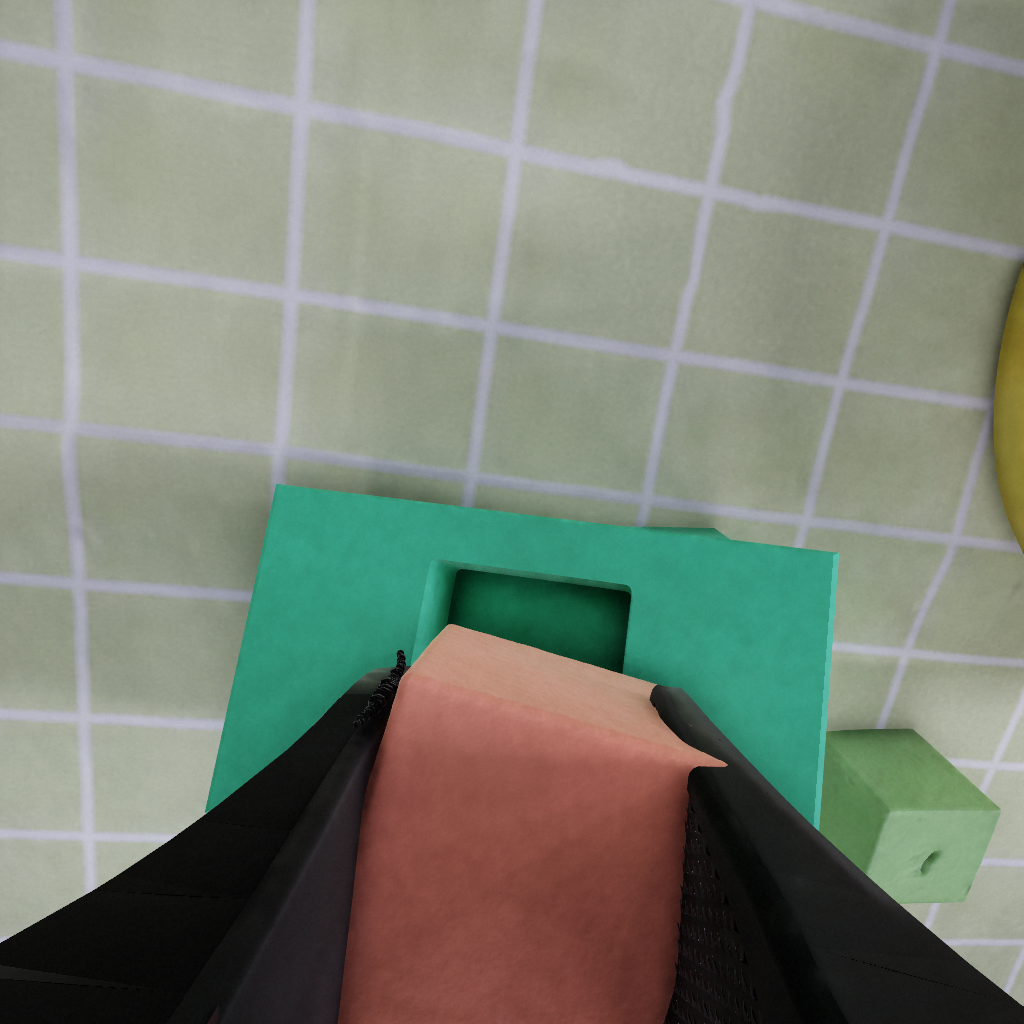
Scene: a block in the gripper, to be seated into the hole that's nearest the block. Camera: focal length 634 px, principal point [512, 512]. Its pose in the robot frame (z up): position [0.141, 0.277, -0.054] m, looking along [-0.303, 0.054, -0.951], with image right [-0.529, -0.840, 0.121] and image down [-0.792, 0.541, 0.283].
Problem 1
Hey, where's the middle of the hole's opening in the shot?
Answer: [511, 679]

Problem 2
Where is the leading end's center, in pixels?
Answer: [521, 766]

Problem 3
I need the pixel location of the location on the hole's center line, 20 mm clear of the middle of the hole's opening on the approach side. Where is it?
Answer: [485, 689]

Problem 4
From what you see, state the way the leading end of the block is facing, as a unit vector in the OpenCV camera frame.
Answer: [0.03, 0.03, 1.00]

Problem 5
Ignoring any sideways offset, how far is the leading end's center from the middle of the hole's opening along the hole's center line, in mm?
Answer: Can't tell exactly from nearly end-on: roughly 2 to 14 mm. A side view would settle it.

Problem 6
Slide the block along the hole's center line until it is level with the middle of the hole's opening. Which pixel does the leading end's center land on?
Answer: [531, 754]

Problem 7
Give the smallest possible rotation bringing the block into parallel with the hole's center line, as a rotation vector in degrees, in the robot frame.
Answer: [-2, 12, 1]

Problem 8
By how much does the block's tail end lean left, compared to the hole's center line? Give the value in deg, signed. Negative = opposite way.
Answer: -9

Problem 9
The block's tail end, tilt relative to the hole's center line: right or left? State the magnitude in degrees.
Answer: right, 9°

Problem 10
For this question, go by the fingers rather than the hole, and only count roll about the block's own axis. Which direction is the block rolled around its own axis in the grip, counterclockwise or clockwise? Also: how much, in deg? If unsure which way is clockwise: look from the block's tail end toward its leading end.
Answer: clockwise, 12°

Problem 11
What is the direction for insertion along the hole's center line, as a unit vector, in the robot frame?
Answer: [-0.53, 0.00, -0.85]

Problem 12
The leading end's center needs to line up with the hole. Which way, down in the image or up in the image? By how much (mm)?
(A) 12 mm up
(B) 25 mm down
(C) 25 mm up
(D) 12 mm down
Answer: A

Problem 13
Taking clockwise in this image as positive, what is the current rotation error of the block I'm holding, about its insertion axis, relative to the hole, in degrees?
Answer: +8°

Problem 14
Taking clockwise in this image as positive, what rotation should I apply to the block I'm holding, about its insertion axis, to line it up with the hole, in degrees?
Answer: -8°

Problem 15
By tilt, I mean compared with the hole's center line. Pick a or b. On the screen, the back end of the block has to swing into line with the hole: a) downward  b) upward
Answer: b

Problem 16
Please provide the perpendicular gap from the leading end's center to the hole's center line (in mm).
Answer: 12 mm
